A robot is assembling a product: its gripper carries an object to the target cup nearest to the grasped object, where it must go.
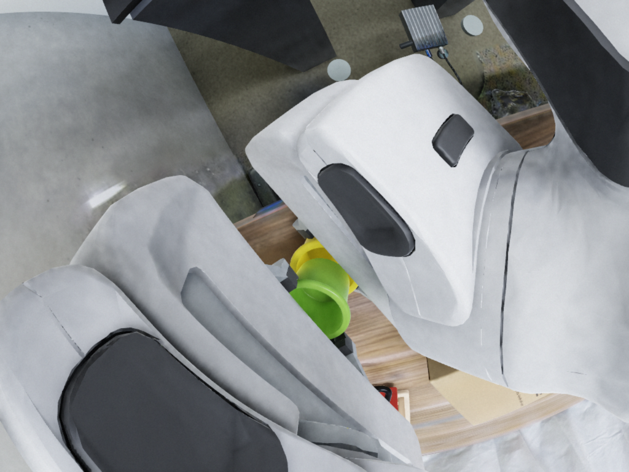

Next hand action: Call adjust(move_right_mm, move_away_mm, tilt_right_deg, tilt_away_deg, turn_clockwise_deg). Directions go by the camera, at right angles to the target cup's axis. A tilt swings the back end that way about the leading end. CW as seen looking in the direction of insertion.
adjust(0.7, -4.0, 7, 2, 0)
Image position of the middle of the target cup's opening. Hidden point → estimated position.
[325, 273]
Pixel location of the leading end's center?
[323, 280]
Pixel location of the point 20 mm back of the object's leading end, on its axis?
[316, 297]
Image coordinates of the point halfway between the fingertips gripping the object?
[311, 308]
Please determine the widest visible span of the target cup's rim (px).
59
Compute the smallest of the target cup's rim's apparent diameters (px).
47
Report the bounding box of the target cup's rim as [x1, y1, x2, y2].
[296, 247, 355, 295]
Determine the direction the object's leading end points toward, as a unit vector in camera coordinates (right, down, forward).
[0.25, -0.44, 0.87]
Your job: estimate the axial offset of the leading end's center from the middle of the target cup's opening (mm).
4.4
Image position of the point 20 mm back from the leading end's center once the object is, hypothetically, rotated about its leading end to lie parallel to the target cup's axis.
[319, 298]
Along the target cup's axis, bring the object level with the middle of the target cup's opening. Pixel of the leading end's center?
[323, 277]
